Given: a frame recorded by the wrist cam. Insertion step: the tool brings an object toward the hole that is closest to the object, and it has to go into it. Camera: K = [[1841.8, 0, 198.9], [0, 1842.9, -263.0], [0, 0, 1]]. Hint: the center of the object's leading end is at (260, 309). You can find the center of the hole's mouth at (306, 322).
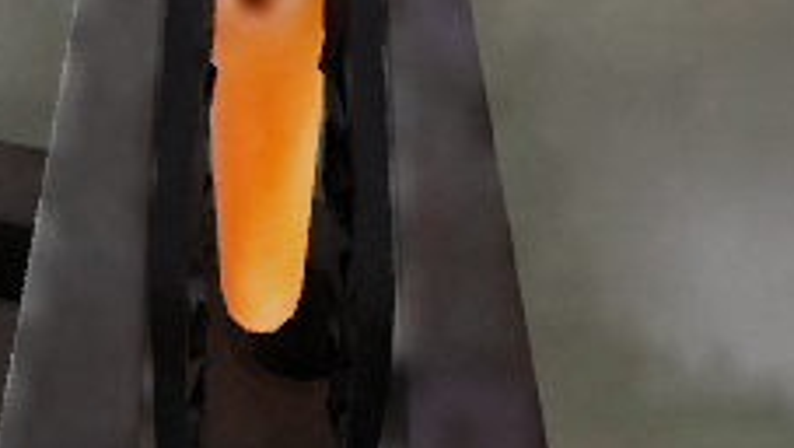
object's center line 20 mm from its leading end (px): (264, 153)
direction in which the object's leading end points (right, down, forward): [0.00, 0.82, 0.57]
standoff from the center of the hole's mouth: 3 mm
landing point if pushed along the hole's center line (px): (262, 326)
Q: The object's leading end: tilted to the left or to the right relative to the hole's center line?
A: left
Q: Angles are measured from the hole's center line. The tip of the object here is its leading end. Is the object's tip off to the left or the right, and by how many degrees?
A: The left, 4°
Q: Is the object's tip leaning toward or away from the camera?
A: It's leaning toward the camera.
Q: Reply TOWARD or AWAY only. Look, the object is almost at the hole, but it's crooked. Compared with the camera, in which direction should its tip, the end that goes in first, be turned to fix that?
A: AWAY
